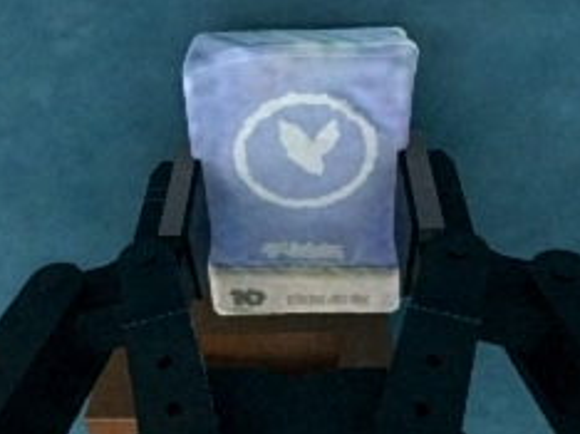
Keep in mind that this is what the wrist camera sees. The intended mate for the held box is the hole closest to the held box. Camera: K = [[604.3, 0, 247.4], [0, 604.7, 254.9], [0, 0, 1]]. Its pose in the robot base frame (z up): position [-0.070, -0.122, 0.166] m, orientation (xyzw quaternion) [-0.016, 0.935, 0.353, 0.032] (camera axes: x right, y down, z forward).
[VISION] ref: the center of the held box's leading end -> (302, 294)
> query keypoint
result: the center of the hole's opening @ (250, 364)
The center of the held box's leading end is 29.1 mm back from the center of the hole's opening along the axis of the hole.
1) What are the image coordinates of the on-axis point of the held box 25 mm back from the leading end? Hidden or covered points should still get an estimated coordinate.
(300, 223)
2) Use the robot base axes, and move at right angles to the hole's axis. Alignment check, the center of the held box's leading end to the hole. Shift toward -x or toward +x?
+x
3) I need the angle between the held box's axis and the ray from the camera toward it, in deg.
52.6
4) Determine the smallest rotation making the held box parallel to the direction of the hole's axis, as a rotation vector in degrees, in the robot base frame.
[-7, -1, 1]
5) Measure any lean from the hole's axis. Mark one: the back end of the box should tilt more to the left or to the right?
left
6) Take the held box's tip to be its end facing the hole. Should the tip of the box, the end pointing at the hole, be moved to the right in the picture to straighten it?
Yes
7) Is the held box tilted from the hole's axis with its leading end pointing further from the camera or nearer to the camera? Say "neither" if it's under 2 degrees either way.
nearer
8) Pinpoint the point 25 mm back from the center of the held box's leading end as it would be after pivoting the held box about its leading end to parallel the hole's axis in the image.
(299, 230)
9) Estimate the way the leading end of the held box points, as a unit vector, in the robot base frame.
[-0.09, 0.99, 0.13]
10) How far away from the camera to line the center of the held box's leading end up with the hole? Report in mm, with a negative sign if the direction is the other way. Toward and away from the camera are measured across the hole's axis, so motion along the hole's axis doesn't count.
-0.7
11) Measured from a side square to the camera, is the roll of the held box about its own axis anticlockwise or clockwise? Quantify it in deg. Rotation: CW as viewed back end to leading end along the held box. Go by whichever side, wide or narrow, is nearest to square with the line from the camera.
1.1 degrees clockwise
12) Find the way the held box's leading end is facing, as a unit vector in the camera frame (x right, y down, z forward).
[0.07, 0.83, 0.55]
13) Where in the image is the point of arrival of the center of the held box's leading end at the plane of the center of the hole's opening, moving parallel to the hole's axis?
(306, 356)
